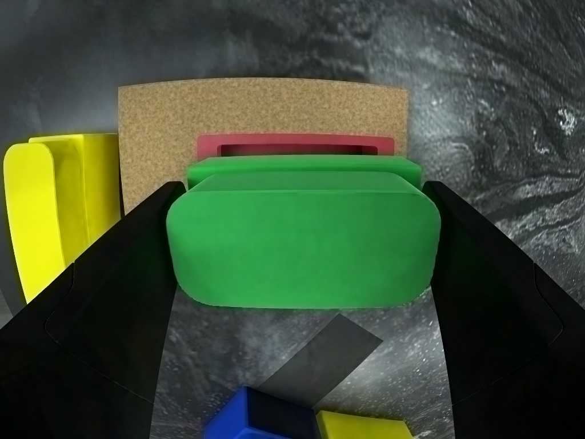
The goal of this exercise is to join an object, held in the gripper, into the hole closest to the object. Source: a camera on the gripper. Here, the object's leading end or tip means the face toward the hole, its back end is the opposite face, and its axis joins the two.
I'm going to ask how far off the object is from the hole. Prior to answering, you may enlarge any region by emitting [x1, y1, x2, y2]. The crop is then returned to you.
[140, 20, 450, 330]
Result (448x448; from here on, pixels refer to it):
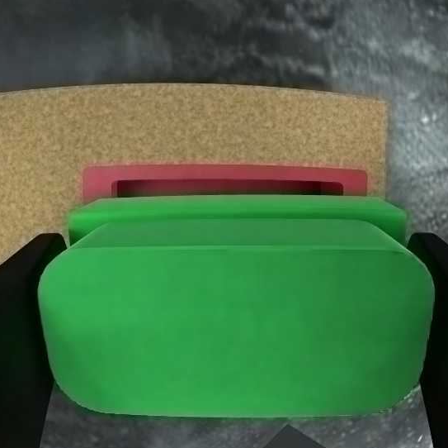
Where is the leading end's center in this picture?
x=237, y=264
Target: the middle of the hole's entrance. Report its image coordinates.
x=231, y=239
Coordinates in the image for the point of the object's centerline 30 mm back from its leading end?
x=236, y=318
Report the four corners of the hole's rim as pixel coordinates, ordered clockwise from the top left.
x=111, y=180, x=343, y=182, x=336, y=293, x=115, y=300
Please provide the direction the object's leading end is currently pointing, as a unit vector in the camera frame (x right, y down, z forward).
[0.05, -0.34, 0.94]
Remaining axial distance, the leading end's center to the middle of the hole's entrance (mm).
Unclear from nearly end-on: about 13 to 26 mm. A side view would settle it.
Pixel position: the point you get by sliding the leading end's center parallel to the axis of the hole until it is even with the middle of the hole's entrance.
x=222, y=246
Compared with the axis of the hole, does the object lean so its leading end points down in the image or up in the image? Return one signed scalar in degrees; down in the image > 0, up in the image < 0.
-4.0
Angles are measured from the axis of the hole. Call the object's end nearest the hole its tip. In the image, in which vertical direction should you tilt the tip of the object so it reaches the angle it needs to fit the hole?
Down
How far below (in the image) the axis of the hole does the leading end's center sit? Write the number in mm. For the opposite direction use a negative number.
2.0
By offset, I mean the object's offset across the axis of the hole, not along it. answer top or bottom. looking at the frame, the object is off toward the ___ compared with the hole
bottom
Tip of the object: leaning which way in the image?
Right
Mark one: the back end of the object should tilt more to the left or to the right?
right
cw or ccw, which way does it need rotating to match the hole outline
cw
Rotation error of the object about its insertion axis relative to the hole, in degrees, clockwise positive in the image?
-1.8
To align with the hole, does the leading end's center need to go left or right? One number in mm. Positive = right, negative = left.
2.6
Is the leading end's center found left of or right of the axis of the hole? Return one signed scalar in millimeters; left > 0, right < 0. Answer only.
2.6
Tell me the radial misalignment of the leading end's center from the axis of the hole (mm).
3.2 mm
